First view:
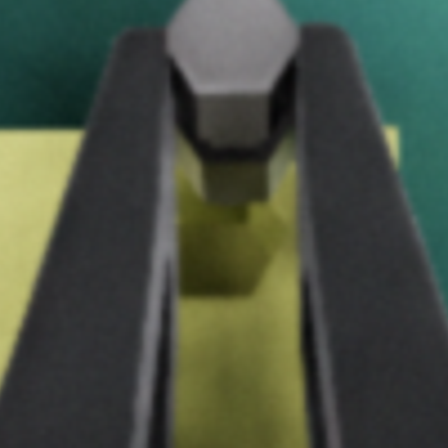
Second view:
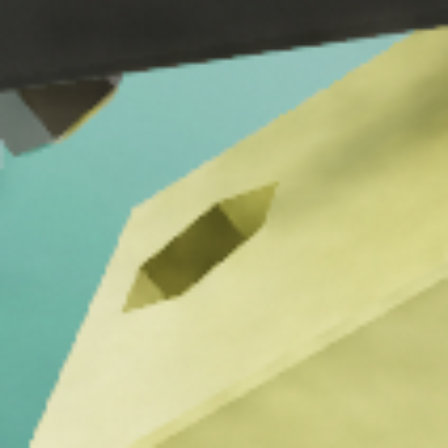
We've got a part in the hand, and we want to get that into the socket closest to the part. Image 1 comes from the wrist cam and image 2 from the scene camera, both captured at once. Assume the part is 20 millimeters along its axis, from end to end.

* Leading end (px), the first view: (236, 156)
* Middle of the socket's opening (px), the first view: (211, 232)
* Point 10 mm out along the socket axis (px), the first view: (209, 184)
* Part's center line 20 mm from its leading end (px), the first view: (231, 32)
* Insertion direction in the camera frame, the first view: [-0.01, 0.46, 0.89]
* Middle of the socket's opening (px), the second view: (199, 247)
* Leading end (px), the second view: (78, 113)
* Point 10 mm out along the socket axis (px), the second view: (105, 130)
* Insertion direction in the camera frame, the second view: [0.60, 0.76, 0.24]
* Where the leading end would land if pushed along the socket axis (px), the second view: (184, 244)
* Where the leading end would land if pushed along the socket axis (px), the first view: (236, 213)
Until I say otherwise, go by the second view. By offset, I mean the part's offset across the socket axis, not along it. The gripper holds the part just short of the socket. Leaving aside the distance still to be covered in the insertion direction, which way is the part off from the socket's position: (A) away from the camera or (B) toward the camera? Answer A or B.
A
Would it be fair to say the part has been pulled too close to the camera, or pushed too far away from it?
pushed
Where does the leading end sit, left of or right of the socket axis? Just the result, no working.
Left
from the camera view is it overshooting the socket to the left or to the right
to the left
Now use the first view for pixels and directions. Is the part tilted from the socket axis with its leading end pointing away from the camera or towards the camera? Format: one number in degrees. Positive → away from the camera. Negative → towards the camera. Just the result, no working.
-1
